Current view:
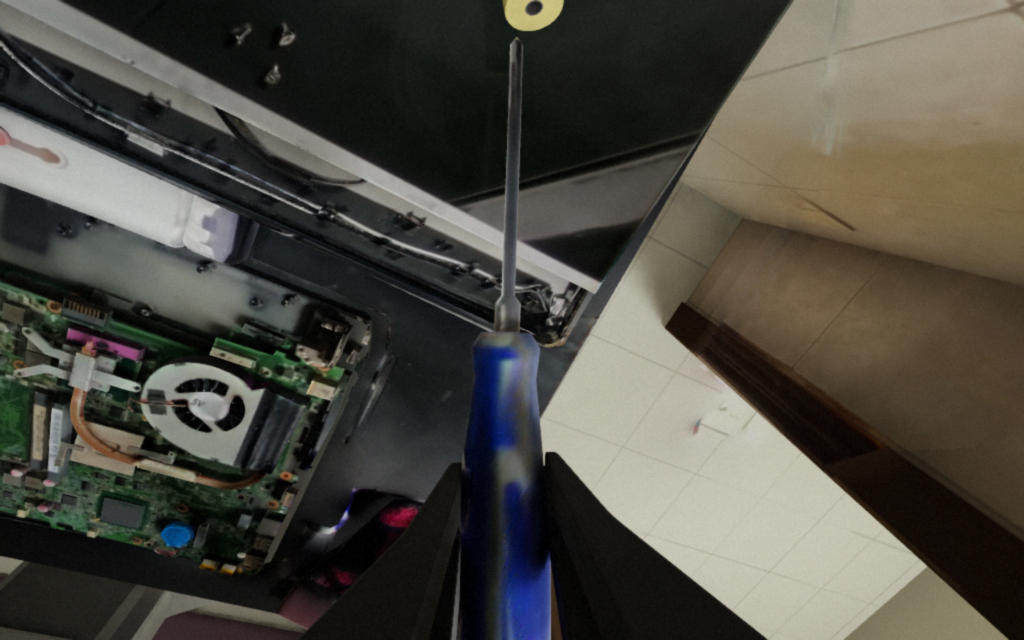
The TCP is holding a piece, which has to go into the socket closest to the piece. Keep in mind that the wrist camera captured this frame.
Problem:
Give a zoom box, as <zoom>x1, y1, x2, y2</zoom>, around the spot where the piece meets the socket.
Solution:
<zoom>430, 0, 590, 160</zoom>
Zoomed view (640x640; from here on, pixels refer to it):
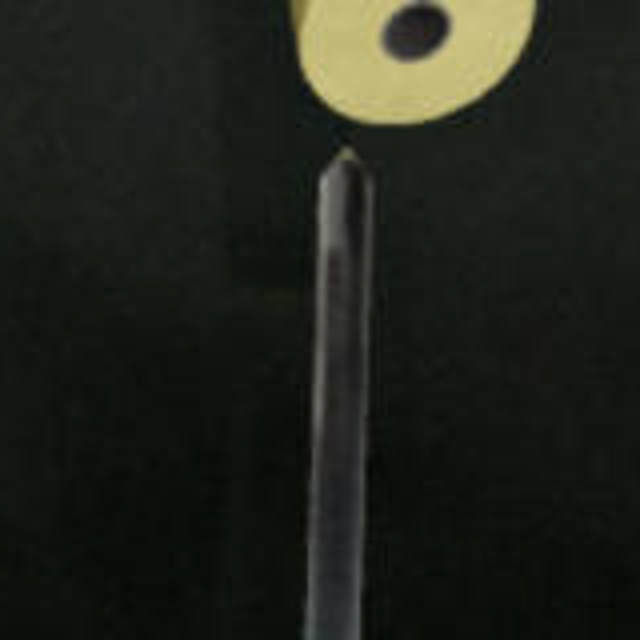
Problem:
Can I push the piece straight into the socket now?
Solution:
No. Tilt the piece's tail end 9 deg to the right and 3 deg further from the camera, pivoting on its leading end. Move the piece 6.2 mm to the right and 4.2 mm further from the camera. Then guide it straight in.
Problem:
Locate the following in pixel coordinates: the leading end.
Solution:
[346, 146]
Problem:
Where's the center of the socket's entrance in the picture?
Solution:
[416, 32]
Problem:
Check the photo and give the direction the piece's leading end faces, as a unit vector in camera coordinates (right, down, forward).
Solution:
[0.02, -1.00, 0.09]
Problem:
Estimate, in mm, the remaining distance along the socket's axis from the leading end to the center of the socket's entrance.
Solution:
10.6 mm
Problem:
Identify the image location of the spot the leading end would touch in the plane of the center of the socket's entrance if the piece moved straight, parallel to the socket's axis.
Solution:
[326, 7]
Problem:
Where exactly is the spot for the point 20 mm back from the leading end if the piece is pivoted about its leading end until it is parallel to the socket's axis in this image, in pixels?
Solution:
[384, 411]
